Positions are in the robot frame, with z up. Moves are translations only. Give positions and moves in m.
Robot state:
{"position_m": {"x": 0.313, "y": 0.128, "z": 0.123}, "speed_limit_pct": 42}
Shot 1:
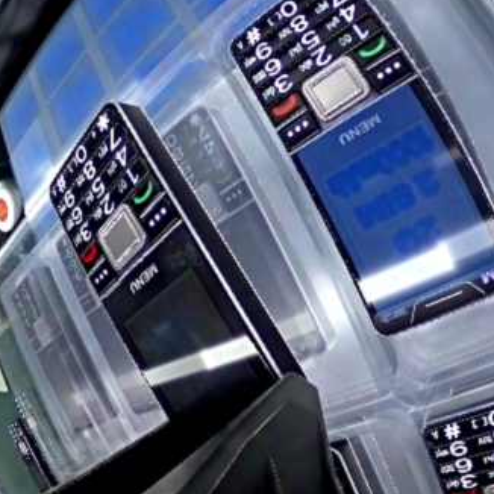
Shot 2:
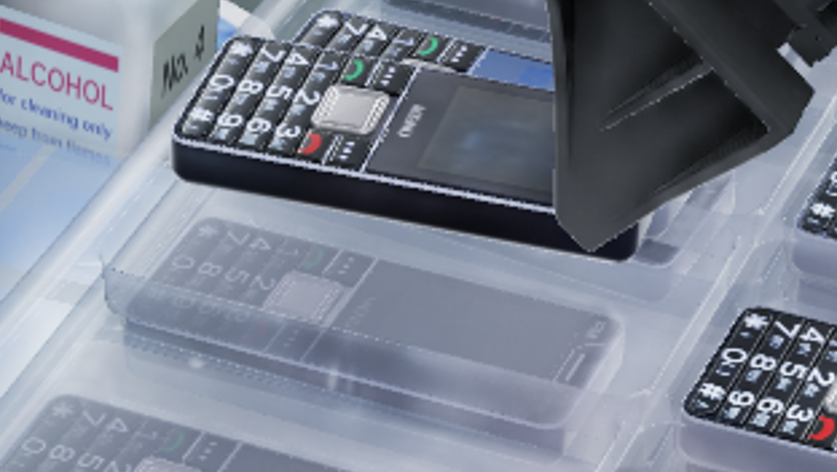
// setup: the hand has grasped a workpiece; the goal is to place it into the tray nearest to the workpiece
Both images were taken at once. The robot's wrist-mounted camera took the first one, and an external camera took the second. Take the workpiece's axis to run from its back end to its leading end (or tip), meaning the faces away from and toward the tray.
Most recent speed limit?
42%
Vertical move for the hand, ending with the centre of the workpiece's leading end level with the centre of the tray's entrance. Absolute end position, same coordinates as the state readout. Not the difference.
{"x": 0.313, "y": 0.128, "z": 0.103}
